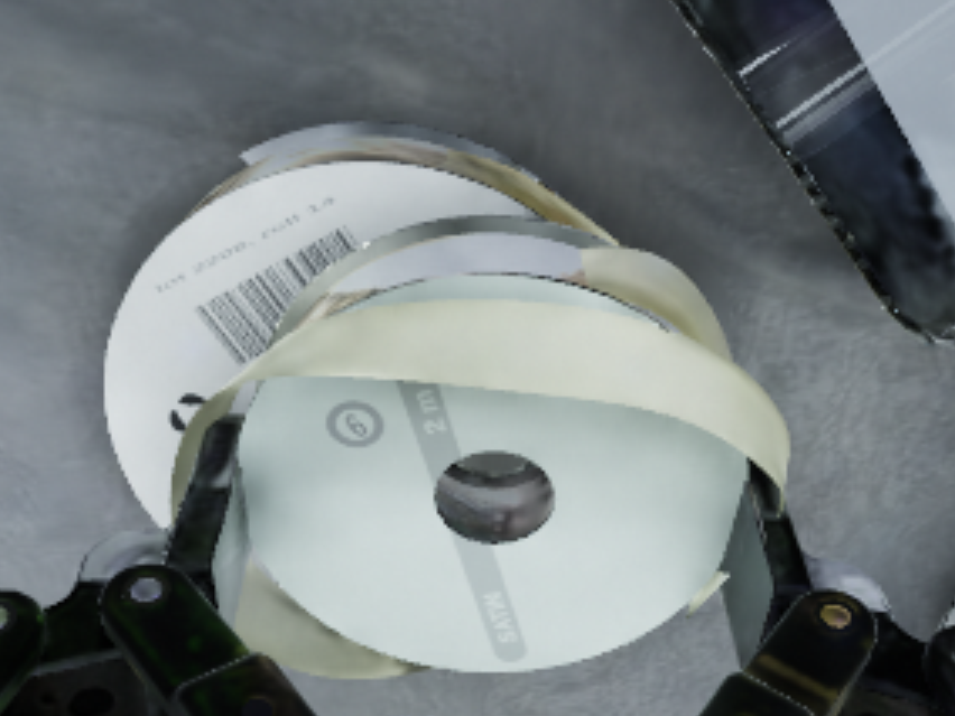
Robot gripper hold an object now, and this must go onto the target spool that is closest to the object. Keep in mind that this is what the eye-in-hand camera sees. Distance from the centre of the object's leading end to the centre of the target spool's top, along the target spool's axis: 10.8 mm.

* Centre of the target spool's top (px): (381, 421)
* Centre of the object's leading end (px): (494, 427)
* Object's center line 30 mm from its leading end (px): (493, 540)
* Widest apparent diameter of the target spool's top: 540 px
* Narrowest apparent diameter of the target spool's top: 461 px
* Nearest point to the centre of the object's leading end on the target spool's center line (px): (379, 453)
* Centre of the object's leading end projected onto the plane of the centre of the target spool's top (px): (490, 397)
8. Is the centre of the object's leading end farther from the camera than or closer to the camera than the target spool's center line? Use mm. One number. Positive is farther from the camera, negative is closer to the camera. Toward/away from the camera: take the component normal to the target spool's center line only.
-4.7
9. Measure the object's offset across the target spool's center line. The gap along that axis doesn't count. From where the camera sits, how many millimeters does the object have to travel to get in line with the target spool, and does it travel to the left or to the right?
20.3 mm, to the left
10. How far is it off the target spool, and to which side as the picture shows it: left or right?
20.3 mm to the right
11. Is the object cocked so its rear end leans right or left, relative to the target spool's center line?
Left
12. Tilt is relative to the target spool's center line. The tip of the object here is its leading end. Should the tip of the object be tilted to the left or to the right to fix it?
The tip should be tilted to the left.
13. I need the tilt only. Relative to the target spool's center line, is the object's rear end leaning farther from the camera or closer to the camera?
Farther
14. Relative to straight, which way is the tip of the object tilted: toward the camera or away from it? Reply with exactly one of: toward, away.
toward
